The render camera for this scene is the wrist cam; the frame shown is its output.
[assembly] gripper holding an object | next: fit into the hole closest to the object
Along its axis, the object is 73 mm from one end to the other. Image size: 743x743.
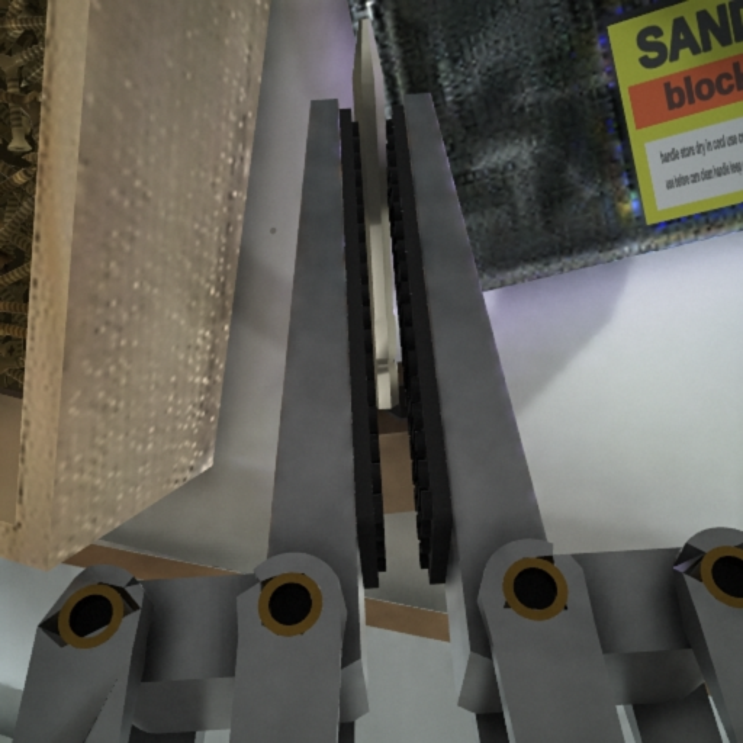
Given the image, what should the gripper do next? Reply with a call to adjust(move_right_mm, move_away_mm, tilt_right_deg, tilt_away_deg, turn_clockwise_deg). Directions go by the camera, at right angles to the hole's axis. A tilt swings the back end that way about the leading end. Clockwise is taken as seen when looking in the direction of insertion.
adjust(4.9, -0.1, -5, -14, 0)
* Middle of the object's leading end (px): (384, 401)
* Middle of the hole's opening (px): (408, 400)
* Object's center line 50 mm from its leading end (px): (371, 161)
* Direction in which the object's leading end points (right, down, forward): [0.05, 0.86, 0.51]
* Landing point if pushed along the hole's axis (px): (384, 403)
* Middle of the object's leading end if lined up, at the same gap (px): (407, 398)
